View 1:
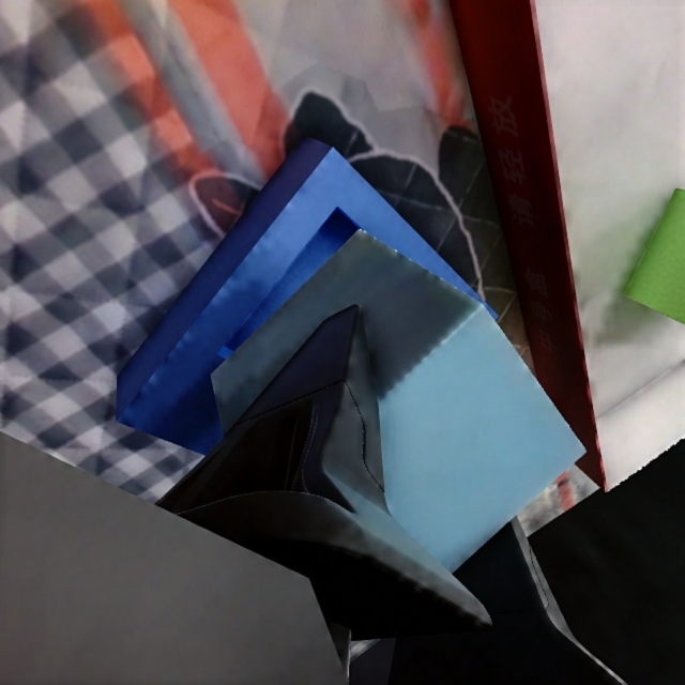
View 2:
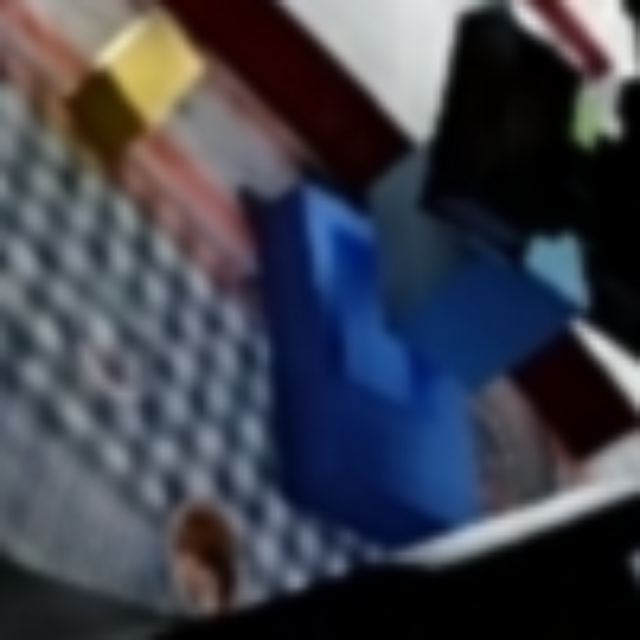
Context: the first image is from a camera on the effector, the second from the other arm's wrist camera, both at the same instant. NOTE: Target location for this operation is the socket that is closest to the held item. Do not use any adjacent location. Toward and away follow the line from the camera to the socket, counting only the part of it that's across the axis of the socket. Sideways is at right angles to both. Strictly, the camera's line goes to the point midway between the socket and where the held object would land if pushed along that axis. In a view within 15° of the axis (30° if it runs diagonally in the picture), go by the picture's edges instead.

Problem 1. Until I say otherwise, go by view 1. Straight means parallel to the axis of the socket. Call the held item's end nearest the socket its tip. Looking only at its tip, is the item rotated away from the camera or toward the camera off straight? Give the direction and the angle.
Away from the camera, 4°
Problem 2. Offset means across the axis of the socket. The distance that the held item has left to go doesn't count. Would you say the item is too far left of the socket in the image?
Yes
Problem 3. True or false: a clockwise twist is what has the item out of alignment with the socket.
True
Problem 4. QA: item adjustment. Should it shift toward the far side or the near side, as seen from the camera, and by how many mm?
Far side, 6.2 mm
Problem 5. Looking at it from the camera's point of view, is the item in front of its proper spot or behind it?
front
